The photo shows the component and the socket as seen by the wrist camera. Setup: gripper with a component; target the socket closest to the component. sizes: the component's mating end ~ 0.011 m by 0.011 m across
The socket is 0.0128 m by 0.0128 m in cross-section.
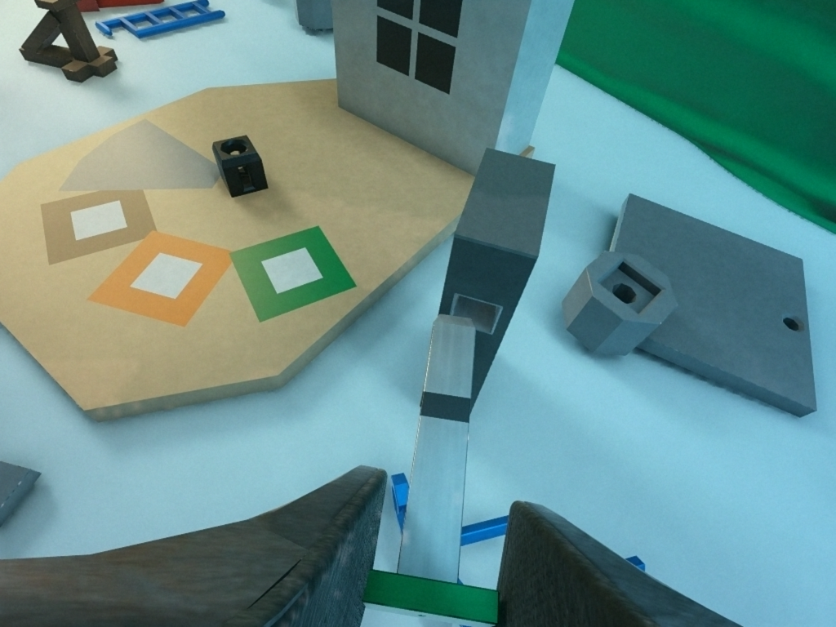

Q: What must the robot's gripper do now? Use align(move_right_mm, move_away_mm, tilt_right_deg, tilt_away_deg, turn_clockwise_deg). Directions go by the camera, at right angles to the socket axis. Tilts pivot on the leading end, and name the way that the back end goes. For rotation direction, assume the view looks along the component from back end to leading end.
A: align(4.8, 4.9, -9, 1, 2)
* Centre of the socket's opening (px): (474, 314)
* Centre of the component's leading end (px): (453, 324)
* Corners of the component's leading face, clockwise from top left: (438, 311), (473, 316), (467, 336), (434, 332)
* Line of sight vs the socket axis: 51°

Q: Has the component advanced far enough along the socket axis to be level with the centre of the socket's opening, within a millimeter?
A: No
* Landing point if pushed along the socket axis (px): (461, 299)
